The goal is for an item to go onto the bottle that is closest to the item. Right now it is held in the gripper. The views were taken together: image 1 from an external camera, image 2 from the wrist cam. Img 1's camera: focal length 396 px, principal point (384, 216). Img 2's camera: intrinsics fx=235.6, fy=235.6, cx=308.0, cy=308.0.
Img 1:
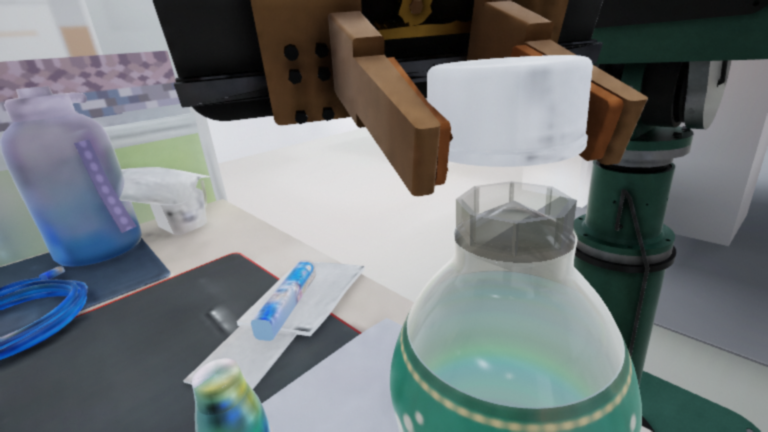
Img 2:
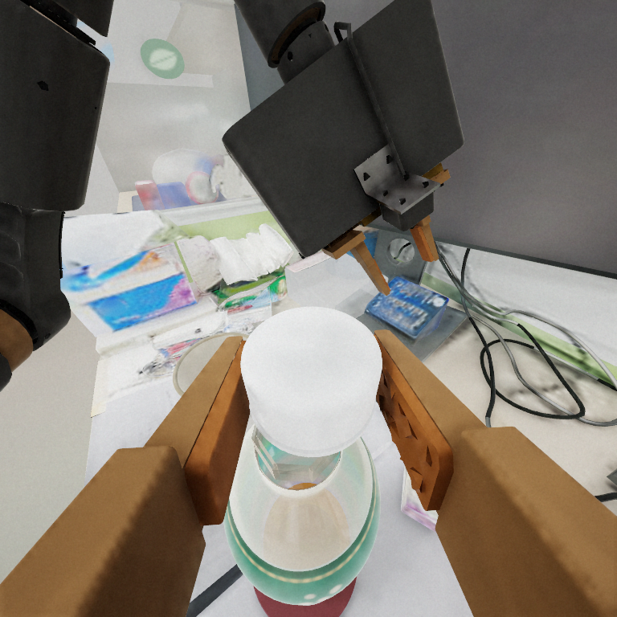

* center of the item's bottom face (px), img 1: (501, 146)
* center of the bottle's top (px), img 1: (514, 199)
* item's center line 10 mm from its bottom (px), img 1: (504, 94)
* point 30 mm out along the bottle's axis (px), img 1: (521, 52)
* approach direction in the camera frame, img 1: [0.08, 0.92, 0.39]
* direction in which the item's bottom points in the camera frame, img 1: [0.07, 0.92, 0.39]
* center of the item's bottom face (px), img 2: (311, 390)
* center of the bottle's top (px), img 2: (297, 422)
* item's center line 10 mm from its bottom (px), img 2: (311, 364)
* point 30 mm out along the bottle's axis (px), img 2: (290, 348)
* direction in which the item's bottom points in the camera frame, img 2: [0.02, 0.79, 0.62]
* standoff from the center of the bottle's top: 12.8 mm
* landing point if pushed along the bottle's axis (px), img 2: (311, 416)
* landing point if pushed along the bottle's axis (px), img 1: (499, 205)
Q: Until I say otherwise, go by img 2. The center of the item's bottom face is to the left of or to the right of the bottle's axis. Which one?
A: right
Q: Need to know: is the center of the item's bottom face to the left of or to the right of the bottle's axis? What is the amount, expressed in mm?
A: 4.2 mm right
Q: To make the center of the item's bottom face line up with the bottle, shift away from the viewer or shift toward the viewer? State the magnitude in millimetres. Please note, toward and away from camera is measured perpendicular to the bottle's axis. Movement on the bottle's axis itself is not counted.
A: 1.4 mm toward
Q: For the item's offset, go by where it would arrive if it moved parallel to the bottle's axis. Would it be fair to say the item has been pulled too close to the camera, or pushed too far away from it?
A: pushed
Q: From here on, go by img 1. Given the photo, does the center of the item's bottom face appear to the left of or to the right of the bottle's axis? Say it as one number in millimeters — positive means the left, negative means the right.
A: 2.9
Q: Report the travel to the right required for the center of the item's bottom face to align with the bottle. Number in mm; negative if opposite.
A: 2.9
